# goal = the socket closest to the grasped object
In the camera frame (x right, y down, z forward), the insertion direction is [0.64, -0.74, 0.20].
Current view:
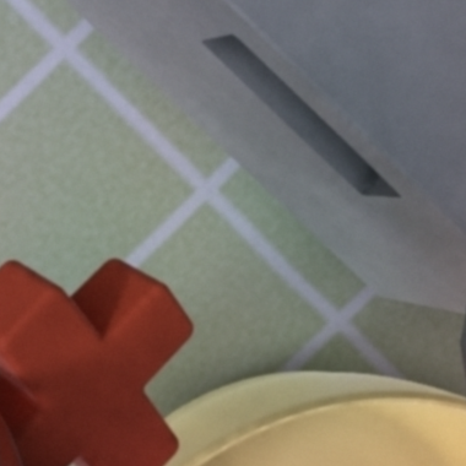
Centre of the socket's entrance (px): [300, 118]
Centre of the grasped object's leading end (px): [156, 289]
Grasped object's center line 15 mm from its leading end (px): [75, 373]
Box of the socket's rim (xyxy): [199, 33, 404, 197]
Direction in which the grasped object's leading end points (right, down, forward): [0.69, -0.67, 0.26]

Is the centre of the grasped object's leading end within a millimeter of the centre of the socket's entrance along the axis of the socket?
No
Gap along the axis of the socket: 30 mm
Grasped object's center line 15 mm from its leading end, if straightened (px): [82, 380]
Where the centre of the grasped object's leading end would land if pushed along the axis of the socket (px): [298, 117]

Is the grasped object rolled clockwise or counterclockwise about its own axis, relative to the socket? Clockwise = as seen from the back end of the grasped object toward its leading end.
Clockwise

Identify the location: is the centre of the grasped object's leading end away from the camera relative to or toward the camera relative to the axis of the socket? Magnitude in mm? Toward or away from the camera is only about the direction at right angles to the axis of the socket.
0 mm

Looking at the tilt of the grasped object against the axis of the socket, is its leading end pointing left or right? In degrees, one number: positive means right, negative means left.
4

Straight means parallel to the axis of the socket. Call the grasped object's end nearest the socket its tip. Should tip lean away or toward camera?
toward
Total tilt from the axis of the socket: 6 degrees
